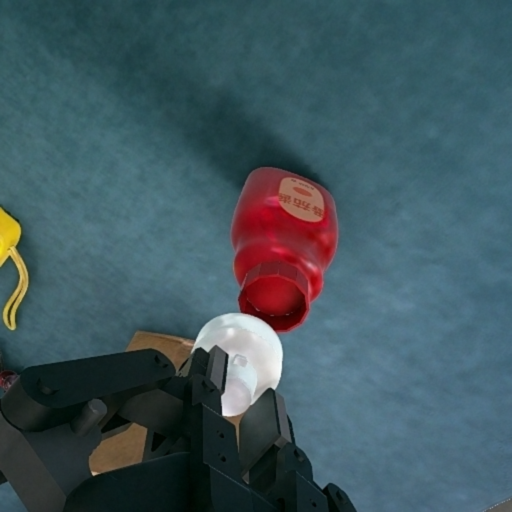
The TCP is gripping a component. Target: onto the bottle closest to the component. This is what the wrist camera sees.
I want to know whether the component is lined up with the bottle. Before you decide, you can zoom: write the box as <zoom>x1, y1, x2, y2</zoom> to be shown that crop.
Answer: <zoom>130, 210, 350, 430</zoom>
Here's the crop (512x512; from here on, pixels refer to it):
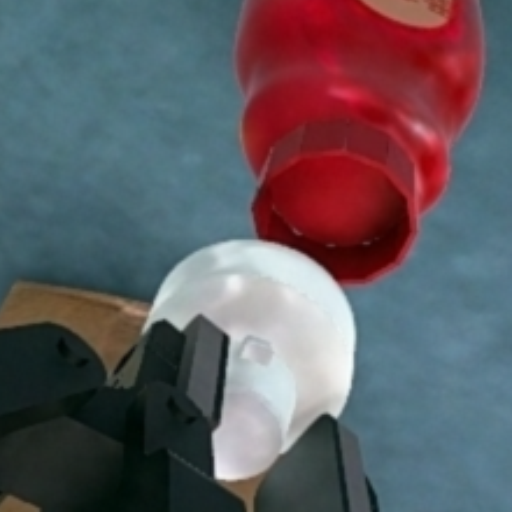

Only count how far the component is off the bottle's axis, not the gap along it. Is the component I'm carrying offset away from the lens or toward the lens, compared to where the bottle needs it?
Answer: It's offset away from the lens.

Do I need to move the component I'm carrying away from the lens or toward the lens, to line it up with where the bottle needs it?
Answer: I need to move it toward the lens.

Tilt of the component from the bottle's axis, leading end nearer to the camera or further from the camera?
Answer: Further

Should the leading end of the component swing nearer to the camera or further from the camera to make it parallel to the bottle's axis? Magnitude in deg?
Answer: Nearer, 7 degrees

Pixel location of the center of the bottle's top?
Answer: [334, 220]

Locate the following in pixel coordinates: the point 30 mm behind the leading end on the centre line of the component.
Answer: [231, 420]

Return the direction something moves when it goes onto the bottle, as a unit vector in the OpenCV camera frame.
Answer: [0.11, -0.48, 0.87]

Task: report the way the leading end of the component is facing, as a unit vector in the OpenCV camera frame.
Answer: [0.10, -0.36, 0.93]

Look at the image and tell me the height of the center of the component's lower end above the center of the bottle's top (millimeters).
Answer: 21 mm

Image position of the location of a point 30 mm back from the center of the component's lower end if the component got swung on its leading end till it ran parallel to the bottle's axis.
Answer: [229, 437]

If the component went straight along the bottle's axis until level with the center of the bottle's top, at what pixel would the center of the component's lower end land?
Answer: [267, 266]
